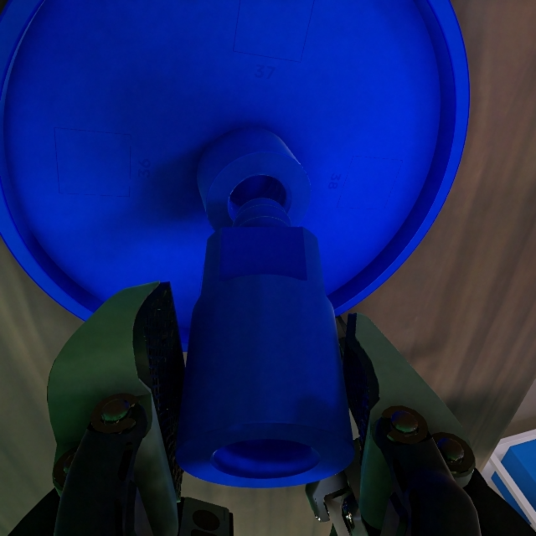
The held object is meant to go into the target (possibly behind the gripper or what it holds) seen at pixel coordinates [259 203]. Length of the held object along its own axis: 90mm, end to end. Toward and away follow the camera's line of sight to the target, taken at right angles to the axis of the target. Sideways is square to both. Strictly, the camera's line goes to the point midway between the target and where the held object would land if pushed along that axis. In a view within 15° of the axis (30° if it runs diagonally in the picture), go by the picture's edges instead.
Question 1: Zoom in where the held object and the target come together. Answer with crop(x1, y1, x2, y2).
crop(130, 80, 420, 370)
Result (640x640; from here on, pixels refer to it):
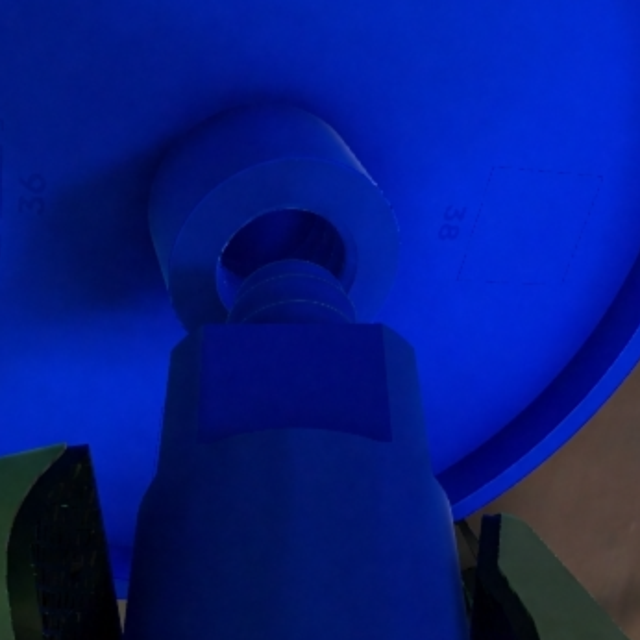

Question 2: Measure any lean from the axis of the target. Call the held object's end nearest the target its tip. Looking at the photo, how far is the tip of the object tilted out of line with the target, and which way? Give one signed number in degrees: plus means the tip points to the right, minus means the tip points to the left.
16°

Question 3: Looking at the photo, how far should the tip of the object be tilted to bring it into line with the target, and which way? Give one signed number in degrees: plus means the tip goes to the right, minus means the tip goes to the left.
-16°

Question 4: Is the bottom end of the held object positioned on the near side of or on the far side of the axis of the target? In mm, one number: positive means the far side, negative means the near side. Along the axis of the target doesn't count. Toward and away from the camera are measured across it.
-2.7

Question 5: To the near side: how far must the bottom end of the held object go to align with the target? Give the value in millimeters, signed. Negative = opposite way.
-2.7

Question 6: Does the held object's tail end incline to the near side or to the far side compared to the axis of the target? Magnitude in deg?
Far side, 3°

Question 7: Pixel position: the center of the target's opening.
[287, 272]

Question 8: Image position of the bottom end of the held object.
[291, 295]

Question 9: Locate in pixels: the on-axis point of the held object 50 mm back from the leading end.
[295, 534]

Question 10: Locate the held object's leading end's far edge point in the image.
[310, 330]

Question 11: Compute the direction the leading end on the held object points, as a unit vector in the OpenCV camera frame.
[-0.02, -0.74, 0.68]

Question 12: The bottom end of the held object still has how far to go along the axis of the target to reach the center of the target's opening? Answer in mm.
11.0 mm

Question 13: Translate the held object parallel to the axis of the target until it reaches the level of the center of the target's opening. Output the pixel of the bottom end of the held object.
[276, 264]
